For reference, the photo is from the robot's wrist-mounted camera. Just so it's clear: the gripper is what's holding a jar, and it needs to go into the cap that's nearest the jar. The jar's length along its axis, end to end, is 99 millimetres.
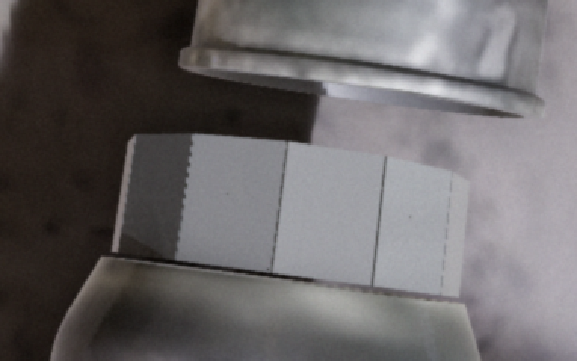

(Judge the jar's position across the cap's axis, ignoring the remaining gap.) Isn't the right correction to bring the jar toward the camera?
No
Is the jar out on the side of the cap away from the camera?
No
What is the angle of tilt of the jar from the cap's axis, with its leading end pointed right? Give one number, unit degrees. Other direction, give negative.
-1
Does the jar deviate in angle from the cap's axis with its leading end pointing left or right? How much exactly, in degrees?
Left, 1 deg
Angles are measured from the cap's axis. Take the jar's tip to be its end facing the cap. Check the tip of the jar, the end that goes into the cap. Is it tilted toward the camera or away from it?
Away from it
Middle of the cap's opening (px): (359, 91)
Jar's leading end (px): (297, 162)
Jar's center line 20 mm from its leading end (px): (273, 354)
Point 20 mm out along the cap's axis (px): (336, 264)
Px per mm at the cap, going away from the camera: 0.5
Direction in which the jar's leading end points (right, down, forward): [0.12, -0.97, 0.22]
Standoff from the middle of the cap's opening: 9.1 mm
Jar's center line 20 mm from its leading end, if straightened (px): (271, 351)
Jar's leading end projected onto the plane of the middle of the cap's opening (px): (309, 78)
